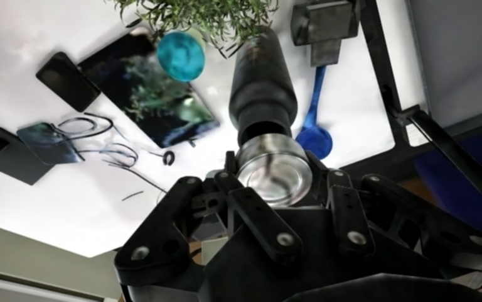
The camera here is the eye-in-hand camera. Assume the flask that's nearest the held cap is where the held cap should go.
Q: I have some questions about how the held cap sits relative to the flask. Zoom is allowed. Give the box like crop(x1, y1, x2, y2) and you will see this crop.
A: crop(200, 120, 310, 230)
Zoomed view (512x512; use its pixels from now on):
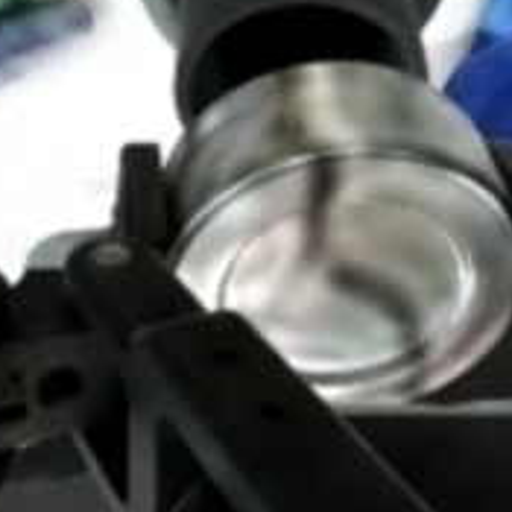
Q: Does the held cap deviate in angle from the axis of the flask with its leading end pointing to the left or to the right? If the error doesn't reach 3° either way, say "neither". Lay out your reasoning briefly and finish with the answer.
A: Leading end at (320, 202)
20 mm back along its center line: (341, 284)
If it were straight, that would be at (328, 297)
The difference has a component of 13.5 px to the right
At about 6.58 px/mm, that's 13.5 / 6.58 = 2.1 mm
Its back end leans asin(2.1 / 20) = 6° that way, so its leading end points to the left
Answer: Left
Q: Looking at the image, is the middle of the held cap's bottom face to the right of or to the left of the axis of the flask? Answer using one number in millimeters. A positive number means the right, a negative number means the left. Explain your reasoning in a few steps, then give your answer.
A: Leading end at (320, 202), flask at (300, 96)
Gap along the axis ≈ 26.8 mm
Pushed straight on, it lands at (312, 99)
Its miss has a component of 11.8 px to the right
Scale that way ≈ 5.32 px/mm
Offset = 11.8 / 5.32 = 2.2 mm
Answer: 2.2
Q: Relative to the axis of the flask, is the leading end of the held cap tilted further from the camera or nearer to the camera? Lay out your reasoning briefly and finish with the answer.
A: Leading end at (320, 202)
20 mm back along its center line: (341, 284)
If it were straight, that would be at (328, 297)
The difference has a component of 10.3 px nearer to the camera
At about 4.04 px/mm, that's 10.3 / 4.04 = 2.5 mm
Its back end leans asin(2.5 / 20) = 7° that way, so its leading end points further from the camera
Answer: Further
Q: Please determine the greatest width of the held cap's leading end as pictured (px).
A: 334 px
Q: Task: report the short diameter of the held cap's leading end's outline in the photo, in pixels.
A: 255 px
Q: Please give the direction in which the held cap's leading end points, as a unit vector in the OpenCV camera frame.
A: [-0.05, -0.58, 0.81]
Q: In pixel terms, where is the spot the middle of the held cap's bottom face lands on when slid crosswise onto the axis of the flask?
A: (307, 199)
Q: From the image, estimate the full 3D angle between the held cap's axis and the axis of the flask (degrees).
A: 9°
